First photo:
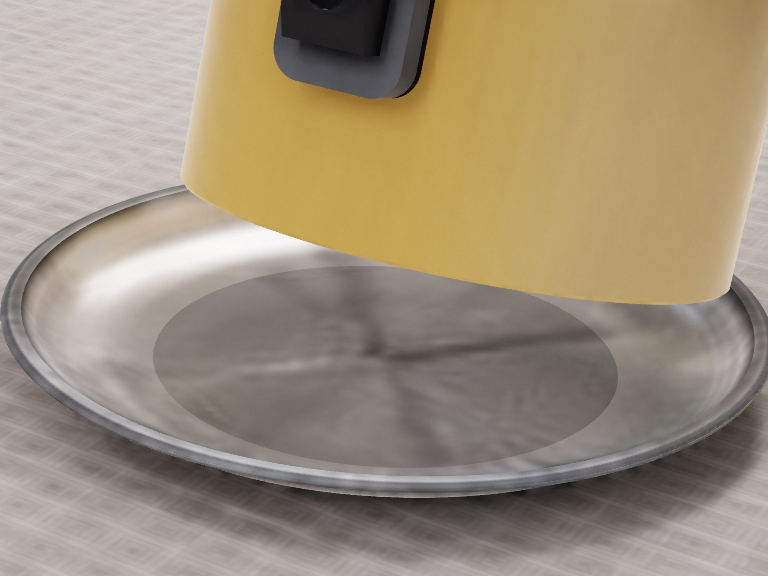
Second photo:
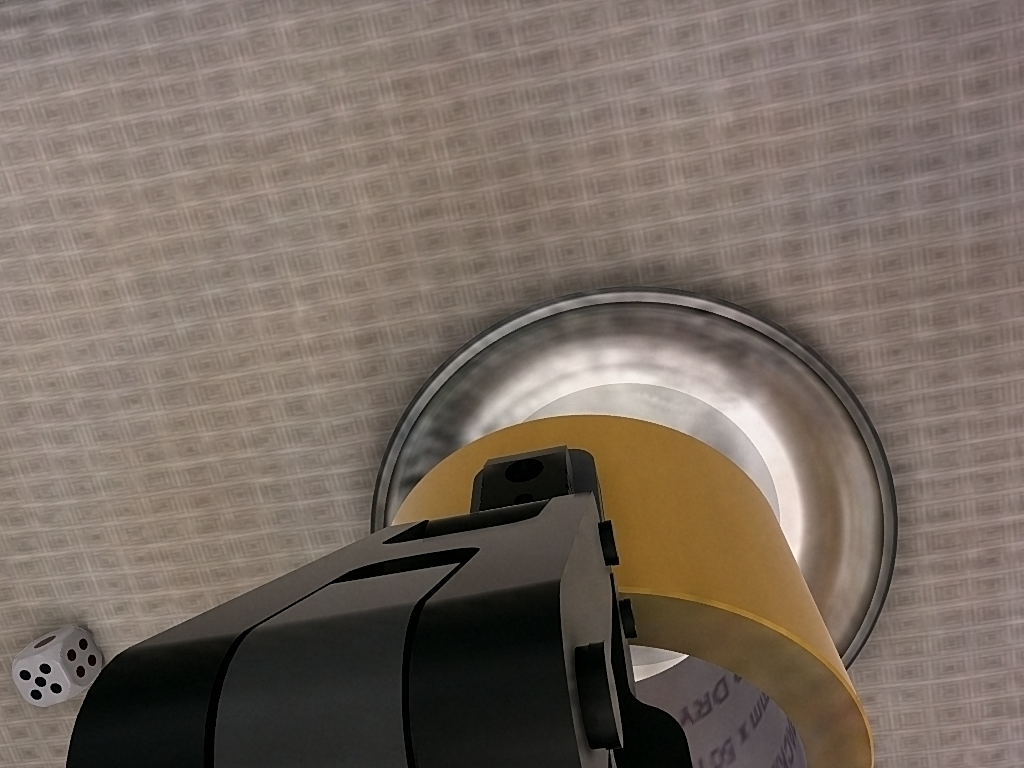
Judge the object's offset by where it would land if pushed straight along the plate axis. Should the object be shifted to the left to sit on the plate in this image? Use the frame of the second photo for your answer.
No
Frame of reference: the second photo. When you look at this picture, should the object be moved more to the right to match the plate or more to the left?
right
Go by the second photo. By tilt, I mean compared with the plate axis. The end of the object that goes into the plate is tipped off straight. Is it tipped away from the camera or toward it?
toward
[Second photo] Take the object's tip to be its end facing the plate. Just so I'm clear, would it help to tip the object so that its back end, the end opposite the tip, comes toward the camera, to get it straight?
Yes
